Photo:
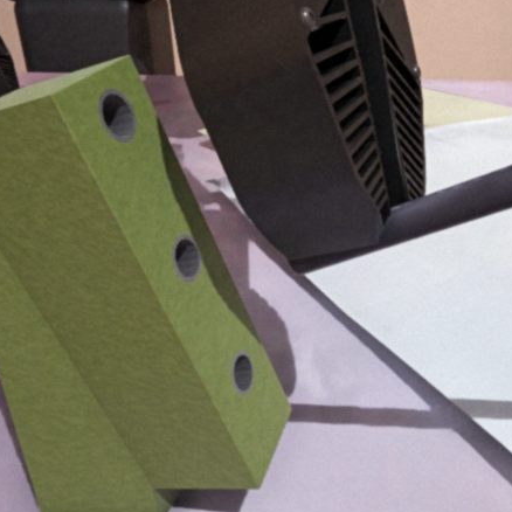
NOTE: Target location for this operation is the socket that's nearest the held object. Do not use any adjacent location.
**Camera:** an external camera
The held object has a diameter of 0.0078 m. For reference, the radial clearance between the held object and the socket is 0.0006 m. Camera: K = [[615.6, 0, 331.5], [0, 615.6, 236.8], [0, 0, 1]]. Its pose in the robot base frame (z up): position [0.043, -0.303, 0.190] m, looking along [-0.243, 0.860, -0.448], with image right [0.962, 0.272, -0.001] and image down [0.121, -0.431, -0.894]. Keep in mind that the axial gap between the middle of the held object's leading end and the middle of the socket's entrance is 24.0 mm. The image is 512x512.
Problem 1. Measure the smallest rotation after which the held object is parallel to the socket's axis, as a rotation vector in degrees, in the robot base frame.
[-1, 11, 4]

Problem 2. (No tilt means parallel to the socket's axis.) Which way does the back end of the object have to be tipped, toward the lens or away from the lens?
Away from the lens

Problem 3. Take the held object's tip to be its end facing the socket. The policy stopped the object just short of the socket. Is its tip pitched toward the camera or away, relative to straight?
Its tip is pitched away from the camera.

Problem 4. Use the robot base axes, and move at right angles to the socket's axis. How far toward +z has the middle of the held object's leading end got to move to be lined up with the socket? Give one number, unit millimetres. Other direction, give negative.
6

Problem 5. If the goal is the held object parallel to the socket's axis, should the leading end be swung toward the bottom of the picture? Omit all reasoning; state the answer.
no

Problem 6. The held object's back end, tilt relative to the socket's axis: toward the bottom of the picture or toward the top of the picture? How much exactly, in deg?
up, 9 degrees

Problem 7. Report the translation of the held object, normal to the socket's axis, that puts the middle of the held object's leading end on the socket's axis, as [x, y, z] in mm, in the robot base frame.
[-1.9, -5.3, 6.4]

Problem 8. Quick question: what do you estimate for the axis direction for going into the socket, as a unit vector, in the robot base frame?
[-0.96, 0.00, -0.29]

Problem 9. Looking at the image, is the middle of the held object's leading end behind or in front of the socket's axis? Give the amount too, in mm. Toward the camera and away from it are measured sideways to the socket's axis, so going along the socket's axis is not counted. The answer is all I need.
behind, 8 mm

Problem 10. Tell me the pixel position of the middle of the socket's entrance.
(187, 258)

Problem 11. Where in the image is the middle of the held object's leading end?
(295, 259)

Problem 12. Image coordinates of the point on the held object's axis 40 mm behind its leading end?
(454, 205)

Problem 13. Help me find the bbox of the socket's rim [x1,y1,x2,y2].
[175, 239, 198, 277]

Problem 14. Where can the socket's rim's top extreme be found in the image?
(184, 238)

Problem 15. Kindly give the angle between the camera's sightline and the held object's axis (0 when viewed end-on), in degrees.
57 degrees

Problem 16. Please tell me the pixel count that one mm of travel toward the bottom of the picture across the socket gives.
4.3

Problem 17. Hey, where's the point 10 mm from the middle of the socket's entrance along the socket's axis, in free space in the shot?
(223, 252)

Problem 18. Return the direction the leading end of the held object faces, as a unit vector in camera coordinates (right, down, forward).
[-0.83, 0.29, 0.48]

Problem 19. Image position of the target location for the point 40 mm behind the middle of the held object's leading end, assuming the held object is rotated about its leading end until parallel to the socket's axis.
(467, 234)

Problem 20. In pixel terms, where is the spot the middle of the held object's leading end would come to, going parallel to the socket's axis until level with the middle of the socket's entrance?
(207, 272)

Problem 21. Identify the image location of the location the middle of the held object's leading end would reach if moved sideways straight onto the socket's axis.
(278, 244)
